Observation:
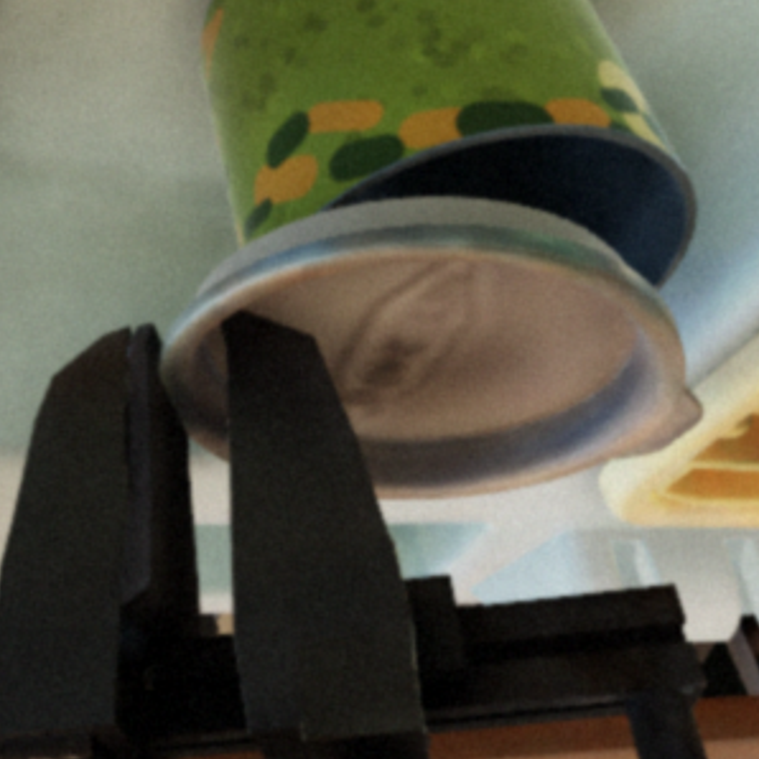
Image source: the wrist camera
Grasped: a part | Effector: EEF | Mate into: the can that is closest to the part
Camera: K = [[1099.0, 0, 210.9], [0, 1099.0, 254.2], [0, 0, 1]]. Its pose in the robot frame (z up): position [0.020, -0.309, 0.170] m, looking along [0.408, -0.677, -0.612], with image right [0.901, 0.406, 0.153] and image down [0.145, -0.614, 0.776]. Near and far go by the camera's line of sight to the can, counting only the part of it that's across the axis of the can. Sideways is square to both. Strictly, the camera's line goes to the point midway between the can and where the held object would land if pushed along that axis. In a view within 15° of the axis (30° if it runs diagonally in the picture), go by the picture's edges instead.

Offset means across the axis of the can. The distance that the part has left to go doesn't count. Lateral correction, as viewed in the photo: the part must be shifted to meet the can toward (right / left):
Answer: Right
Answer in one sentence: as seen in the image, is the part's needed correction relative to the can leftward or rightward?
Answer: Its needed correction is rightward.
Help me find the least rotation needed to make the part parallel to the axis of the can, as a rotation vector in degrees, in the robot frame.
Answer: [-7, 9, 0]
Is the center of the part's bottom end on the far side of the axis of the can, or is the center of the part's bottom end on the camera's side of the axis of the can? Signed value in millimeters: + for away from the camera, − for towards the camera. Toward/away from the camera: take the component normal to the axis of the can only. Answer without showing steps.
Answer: -9.4
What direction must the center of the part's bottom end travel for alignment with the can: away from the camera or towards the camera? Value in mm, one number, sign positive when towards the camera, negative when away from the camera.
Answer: -9.4
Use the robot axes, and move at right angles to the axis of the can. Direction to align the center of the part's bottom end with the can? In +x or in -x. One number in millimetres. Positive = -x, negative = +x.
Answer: -13.8
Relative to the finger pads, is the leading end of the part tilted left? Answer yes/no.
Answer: no
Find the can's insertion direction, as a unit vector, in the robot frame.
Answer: [0.00, 0.00, -1.00]
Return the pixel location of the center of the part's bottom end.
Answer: (412,335)
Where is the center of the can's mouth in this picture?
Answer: (474,285)
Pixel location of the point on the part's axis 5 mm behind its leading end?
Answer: (415,367)
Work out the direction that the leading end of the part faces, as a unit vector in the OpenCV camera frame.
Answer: [0.04, -0.81, 0.59]
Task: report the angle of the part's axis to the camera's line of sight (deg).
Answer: 58°
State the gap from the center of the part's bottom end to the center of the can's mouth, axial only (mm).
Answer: 10.4 mm
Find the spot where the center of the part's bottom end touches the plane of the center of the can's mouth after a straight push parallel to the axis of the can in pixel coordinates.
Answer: (392,273)
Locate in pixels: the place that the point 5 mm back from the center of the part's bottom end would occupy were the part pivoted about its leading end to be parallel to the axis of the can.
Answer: (423,366)
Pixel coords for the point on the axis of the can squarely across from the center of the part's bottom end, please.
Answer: (497,345)
